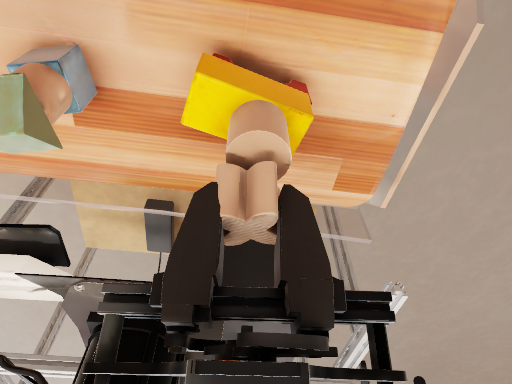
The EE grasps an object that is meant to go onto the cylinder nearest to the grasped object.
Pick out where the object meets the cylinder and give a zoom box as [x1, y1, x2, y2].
[140, 100, 310, 270]
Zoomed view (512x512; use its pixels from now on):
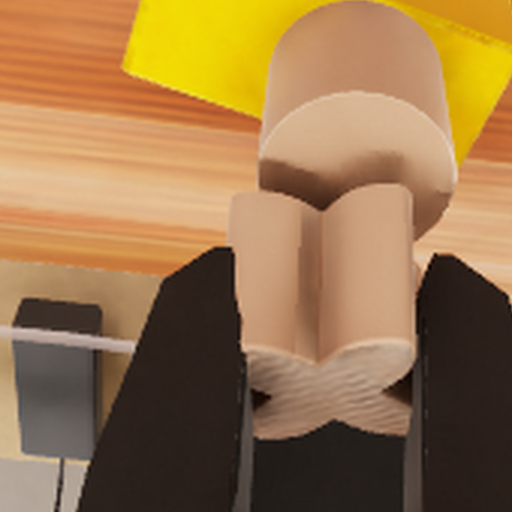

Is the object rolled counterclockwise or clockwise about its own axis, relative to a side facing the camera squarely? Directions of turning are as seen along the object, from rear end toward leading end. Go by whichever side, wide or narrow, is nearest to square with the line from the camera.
Counterclockwise
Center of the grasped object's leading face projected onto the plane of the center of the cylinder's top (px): (332, 221)
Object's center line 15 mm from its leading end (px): (329, 332)
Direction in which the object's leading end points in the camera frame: [0.01, -0.82, 0.57]

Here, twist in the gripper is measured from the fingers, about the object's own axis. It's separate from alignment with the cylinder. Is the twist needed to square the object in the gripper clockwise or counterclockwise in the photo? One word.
clockwise

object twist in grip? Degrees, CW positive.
-10°
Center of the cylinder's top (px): (356, 181)
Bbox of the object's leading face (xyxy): [225, 178, 426, 298]

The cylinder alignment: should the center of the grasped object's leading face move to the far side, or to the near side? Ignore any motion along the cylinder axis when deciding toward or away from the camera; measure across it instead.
Near side

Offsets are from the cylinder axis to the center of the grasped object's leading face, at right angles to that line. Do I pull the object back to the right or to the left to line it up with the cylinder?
right

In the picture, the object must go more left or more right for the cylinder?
More right
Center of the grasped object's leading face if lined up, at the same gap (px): (356, 203)

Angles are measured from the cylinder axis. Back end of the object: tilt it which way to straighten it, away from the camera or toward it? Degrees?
Toward the camera, 16°

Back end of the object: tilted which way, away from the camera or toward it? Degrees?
Away from the camera, 16°
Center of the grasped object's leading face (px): (332, 243)
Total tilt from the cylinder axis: 16°
